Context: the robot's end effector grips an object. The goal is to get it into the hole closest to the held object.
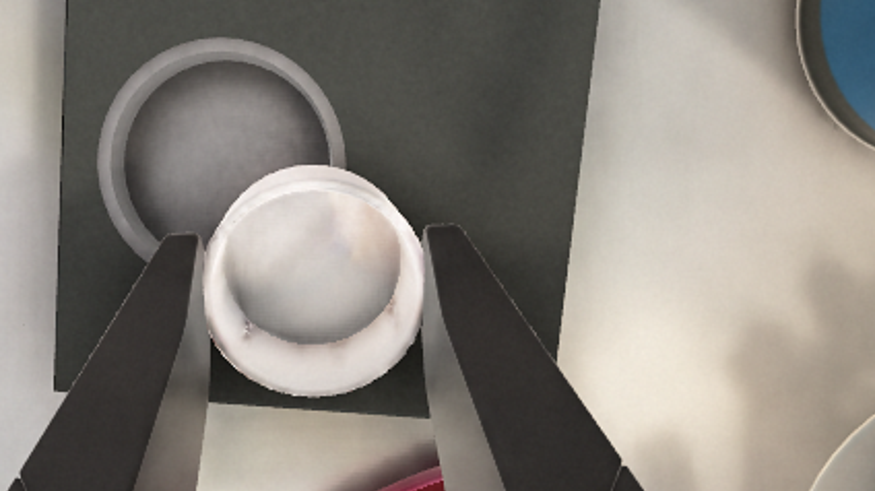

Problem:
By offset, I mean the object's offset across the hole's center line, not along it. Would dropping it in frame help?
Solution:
No
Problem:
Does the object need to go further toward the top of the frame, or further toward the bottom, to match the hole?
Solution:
Further toward the top
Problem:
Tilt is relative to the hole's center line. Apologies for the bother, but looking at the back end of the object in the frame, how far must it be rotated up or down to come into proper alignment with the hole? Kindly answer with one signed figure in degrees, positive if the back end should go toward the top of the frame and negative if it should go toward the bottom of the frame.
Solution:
+10.0°
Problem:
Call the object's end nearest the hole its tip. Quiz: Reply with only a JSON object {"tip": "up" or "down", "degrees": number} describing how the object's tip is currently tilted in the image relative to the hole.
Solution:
{"tip": "up", "degrees": 10.0}
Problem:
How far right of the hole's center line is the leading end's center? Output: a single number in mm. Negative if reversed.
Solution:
13.3
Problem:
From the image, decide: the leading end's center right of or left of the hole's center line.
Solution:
Right
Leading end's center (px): [312, 259]
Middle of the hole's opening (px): [221, 165]
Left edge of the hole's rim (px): [110, 165]
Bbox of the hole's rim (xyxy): [110, 50, 333, 276]
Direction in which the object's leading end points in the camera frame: [0.01, -0.30, 0.95]
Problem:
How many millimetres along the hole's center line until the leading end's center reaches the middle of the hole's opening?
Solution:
Unclear when looking along the axis: about 0 to 13 mm. A look from the side would settle it.
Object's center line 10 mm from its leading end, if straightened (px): [313, 268]
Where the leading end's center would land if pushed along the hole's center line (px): [311, 254]
